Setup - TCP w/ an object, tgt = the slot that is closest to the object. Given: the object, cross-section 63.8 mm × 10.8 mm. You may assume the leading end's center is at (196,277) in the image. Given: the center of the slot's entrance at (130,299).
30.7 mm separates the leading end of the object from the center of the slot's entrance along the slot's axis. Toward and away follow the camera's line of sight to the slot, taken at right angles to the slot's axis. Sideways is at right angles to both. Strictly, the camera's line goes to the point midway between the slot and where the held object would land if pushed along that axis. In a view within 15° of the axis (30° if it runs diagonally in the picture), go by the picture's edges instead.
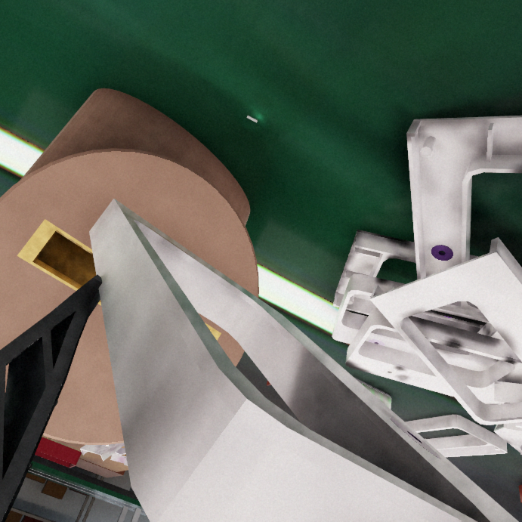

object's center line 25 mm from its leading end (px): (222,308)
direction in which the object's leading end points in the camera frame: [-0.36, -0.24, 0.90]
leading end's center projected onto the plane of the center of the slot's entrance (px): (164,266)
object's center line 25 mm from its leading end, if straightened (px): (233,290)

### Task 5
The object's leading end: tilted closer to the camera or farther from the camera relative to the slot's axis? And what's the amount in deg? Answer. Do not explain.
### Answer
1° farther

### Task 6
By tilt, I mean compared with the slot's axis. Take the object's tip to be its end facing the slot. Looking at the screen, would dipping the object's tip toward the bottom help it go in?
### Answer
Yes

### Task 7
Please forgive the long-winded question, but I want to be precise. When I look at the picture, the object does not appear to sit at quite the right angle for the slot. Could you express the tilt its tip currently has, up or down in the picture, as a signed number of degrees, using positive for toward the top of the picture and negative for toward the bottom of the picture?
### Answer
+12°

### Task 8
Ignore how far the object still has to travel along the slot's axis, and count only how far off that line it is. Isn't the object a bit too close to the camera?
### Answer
No

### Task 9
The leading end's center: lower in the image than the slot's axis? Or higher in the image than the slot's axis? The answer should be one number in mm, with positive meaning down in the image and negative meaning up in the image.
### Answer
-15

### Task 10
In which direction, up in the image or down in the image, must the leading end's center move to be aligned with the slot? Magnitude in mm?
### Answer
15 mm down

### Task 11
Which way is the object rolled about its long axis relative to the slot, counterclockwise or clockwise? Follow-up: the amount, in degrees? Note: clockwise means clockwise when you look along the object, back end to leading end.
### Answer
1° counterclockwise
